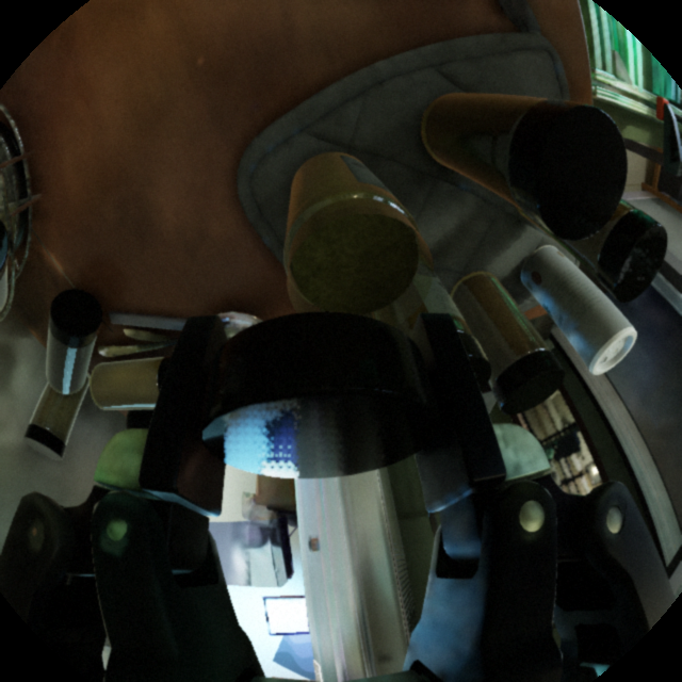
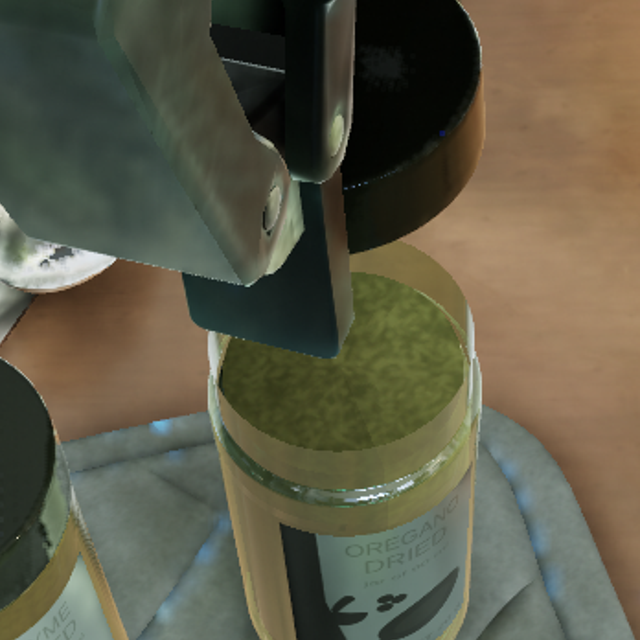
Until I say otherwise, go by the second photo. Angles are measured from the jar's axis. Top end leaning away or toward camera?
away
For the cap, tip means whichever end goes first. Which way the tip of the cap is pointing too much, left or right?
It points too much to the right.
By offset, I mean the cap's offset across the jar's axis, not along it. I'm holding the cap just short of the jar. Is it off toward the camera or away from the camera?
It's off away from the camera.
